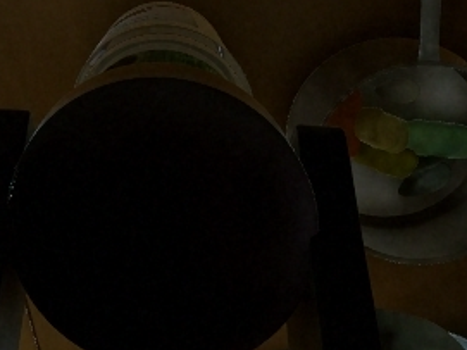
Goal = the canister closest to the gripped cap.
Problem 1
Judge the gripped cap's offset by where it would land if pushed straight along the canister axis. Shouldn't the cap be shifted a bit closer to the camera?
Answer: Yes

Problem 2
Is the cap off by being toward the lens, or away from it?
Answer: Away from the lens, 1.9 mm.
